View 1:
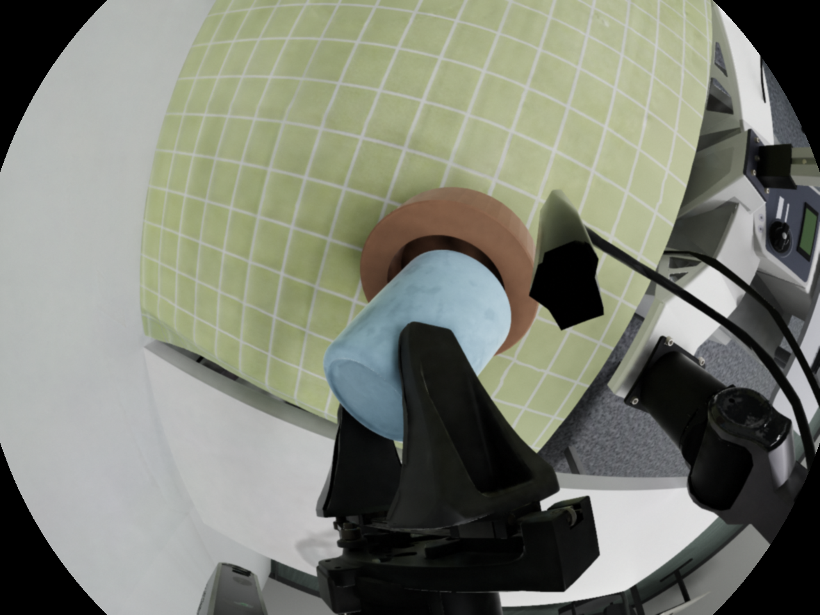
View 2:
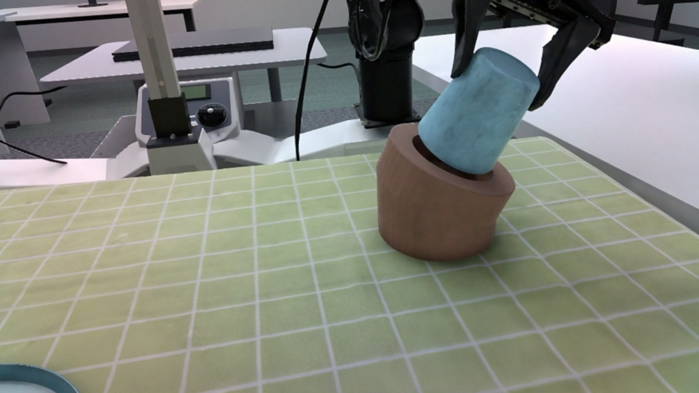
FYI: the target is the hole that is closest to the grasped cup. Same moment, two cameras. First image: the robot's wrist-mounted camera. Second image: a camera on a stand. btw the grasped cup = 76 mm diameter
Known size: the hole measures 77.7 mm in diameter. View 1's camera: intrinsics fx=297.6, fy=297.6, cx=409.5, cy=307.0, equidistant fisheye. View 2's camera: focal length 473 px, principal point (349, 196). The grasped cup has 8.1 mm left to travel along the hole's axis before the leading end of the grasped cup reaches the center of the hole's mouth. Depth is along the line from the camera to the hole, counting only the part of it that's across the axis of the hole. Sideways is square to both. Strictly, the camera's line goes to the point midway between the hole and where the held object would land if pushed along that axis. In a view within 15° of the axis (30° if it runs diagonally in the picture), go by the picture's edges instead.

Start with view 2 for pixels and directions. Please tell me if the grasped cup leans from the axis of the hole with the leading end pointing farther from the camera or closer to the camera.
Farther

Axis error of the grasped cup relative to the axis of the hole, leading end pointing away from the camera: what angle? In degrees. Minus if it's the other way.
9

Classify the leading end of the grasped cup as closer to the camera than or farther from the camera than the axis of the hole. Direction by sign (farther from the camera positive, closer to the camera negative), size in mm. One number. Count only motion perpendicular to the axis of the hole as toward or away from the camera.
8

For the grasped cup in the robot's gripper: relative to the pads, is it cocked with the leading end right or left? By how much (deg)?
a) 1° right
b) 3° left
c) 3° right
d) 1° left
b

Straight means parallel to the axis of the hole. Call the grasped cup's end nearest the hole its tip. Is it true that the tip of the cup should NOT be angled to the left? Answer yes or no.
yes

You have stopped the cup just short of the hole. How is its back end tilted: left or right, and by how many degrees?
Right, 7°
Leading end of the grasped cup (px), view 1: (451, 308)
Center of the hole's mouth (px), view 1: (443, 293)
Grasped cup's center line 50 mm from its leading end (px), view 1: (407, 357)
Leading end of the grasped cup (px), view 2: (455, 144)
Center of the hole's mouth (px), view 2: (452, 156)
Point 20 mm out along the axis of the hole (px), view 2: (463, 136)
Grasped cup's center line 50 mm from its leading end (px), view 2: (487, 99)
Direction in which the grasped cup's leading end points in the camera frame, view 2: [-0.37, 0.68, 0.64]
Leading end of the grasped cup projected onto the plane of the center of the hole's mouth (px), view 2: (451, 152)
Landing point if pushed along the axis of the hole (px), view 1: (454, 301)
